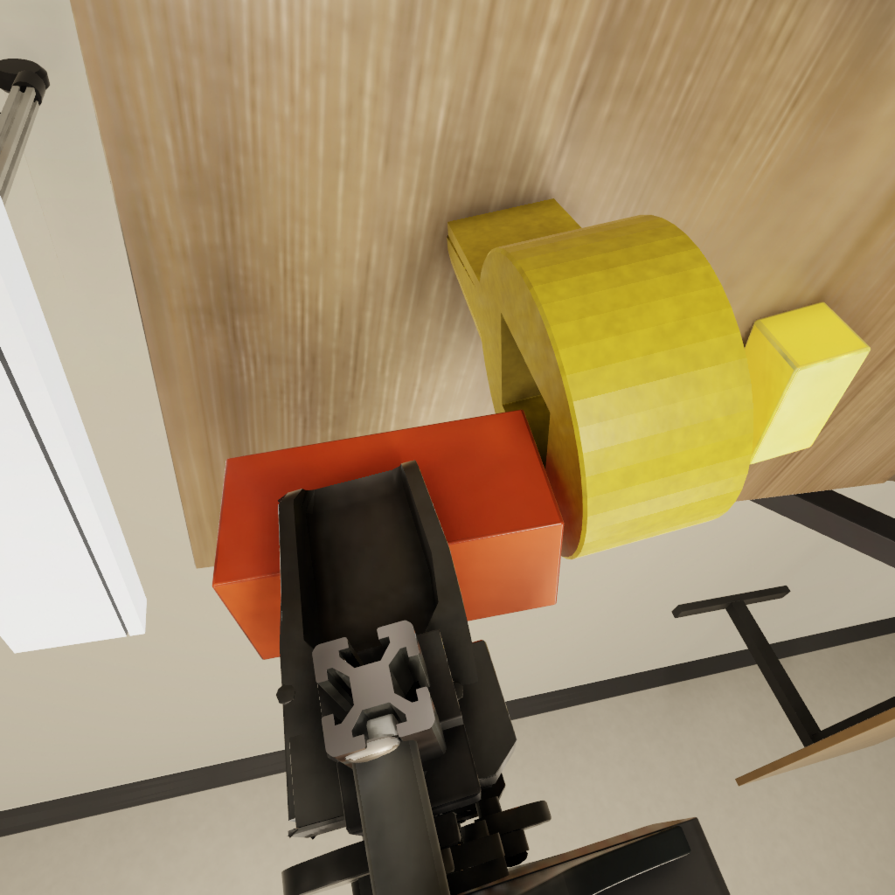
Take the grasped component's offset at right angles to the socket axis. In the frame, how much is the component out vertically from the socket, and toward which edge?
21.2 mm, toward the bottom edge

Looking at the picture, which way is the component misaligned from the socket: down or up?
Down

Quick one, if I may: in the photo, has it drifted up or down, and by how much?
Down, 21.2 mm

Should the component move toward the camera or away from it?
away

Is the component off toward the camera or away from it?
toward

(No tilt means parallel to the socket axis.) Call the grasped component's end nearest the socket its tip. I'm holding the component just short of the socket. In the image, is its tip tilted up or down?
Down

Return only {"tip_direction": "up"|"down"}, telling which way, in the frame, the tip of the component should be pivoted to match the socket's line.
{"tip_direction": "up"}

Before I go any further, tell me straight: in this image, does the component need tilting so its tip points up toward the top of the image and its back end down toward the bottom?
Yes

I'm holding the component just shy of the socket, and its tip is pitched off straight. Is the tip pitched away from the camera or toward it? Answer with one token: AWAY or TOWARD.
TOWARD
